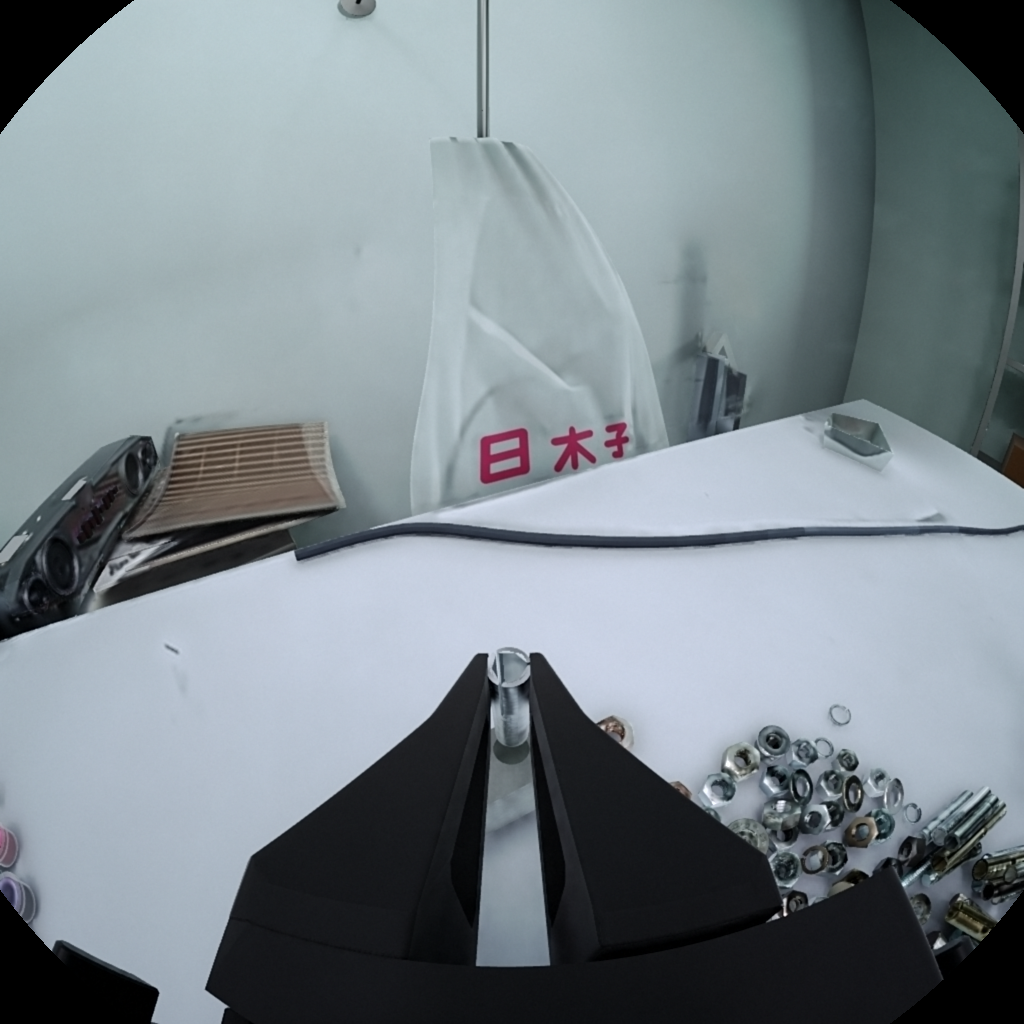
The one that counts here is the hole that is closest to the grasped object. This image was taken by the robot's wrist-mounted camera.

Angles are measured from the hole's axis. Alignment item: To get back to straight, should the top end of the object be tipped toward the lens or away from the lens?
The top end should be tipped 9° away from the lens.
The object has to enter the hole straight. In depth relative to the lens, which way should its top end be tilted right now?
Away from the lens
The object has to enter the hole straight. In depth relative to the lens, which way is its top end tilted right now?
Toward the lens
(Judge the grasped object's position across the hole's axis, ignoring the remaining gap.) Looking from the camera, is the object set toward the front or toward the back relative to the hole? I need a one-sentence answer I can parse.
It is set toward the back.
